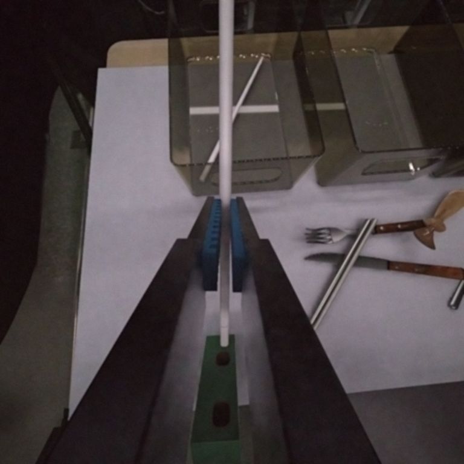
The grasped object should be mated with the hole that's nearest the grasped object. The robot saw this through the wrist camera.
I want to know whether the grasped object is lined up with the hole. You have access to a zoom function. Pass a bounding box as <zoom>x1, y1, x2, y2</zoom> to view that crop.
<zoom>170, 300, 270, 400</zoom>
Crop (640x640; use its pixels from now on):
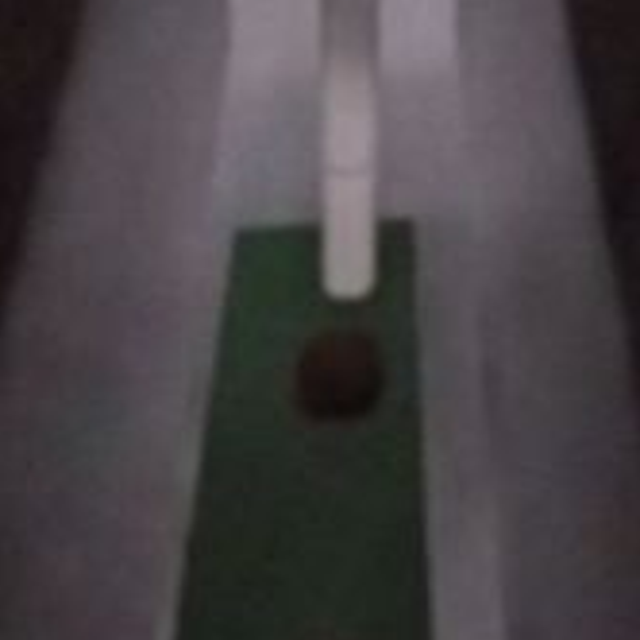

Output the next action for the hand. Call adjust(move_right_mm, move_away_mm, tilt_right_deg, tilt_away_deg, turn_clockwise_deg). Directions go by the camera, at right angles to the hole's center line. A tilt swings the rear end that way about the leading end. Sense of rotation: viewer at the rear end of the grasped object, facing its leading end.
adjust(-2.3, -1.4, -3, 11, 0)

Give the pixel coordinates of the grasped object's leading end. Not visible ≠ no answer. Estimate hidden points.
(348, 272)

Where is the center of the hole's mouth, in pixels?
(339, 374)

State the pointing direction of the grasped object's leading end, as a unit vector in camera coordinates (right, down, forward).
[-0.02, 0.91, 0.42]

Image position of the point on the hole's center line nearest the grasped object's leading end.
(332, 285)

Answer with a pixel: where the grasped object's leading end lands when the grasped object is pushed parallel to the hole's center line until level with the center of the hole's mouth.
(355, 362)

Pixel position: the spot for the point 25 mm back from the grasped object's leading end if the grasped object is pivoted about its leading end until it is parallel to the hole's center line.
(336, 121)
